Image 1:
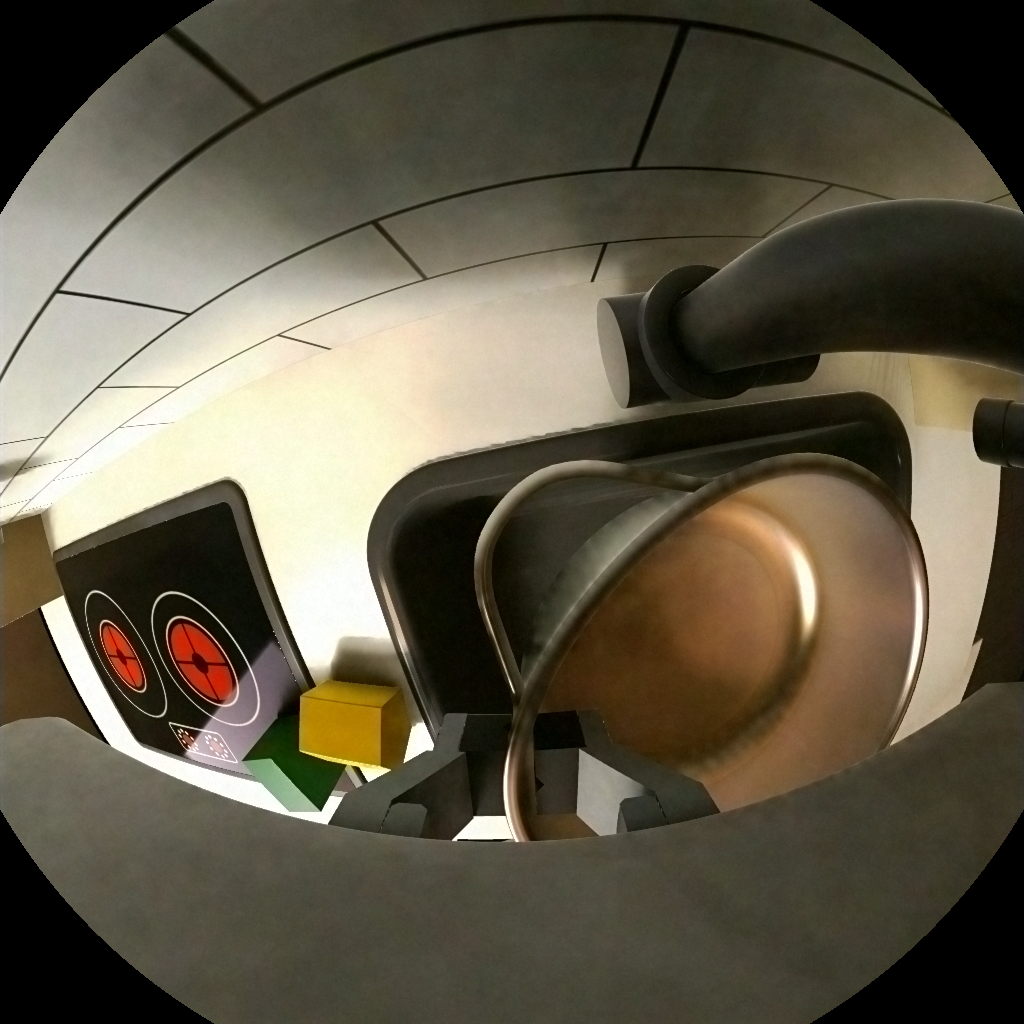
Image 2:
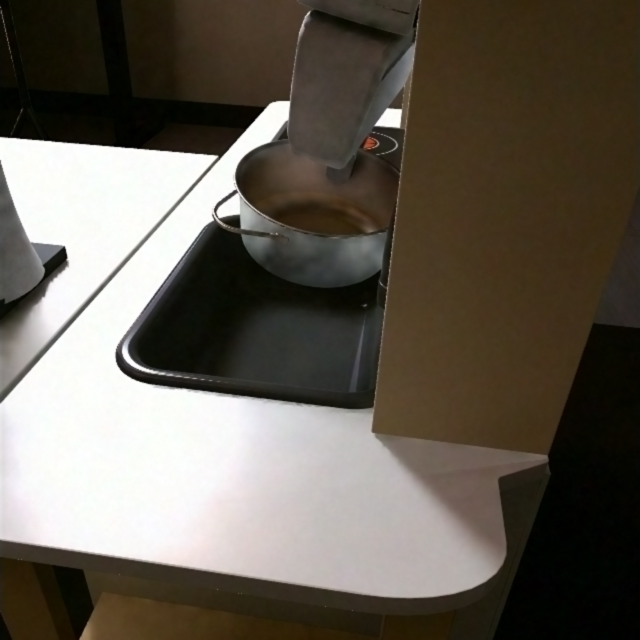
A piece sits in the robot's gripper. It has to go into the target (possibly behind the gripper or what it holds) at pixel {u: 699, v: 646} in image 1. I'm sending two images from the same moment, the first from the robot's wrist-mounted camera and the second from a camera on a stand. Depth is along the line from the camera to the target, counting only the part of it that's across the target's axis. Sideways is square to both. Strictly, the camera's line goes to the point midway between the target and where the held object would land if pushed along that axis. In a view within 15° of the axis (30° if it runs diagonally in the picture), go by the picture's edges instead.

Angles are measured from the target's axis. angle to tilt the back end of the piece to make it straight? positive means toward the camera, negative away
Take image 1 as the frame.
-2.6°

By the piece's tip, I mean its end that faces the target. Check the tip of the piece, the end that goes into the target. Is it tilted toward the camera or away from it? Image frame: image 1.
Away from it

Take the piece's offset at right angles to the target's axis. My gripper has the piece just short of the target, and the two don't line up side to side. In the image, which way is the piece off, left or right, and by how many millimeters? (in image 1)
Left, 6 mm

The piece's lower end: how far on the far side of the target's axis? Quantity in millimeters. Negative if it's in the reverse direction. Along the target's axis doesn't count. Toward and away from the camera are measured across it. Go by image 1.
-22

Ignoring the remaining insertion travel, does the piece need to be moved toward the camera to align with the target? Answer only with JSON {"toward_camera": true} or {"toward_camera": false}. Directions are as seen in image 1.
{"toward_camera": false}

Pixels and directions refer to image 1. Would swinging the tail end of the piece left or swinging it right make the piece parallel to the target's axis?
Left

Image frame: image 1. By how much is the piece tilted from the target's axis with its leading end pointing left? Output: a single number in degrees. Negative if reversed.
11.8
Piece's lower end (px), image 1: [684, 653]
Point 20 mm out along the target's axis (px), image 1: [716, 674]
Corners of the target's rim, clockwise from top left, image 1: [368, 505], [902, 409], [869, 706], [475, 801]
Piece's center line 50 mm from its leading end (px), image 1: [775, 732]
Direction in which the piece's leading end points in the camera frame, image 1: [-0.06, -0.07, 1.00]
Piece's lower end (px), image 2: [315, 245]
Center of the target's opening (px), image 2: [287, 284]
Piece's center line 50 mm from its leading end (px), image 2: [324, 185]
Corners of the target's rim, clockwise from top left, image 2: [222, 214], [402, 231], [390, 397], [116, 364]
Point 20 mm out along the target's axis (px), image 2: [287, 260]
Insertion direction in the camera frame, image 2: [-0.04, 0.84, 0.54]
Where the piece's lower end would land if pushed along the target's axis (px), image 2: [313, 277]
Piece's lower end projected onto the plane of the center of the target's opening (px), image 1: [663, 616]
